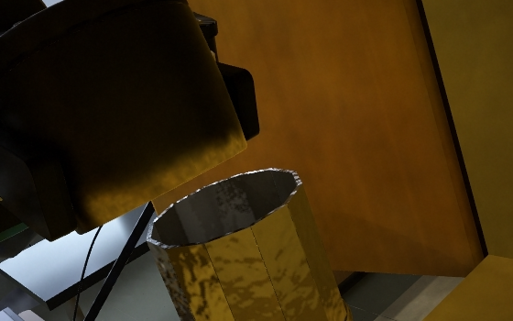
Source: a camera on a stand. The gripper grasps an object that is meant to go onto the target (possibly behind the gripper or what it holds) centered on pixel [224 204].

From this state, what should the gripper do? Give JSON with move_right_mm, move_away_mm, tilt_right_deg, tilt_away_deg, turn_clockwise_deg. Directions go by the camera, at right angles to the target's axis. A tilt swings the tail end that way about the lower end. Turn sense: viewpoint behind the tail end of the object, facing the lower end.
{"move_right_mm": 13.8, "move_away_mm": 12.0, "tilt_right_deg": 5, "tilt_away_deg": -14, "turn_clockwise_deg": 0}
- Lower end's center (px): (166, 190)
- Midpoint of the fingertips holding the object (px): (171, 152)
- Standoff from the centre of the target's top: 14.1 mm
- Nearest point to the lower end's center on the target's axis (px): (208, 162)
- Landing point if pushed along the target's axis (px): (185, 235)
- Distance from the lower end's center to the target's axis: 18.3 mm
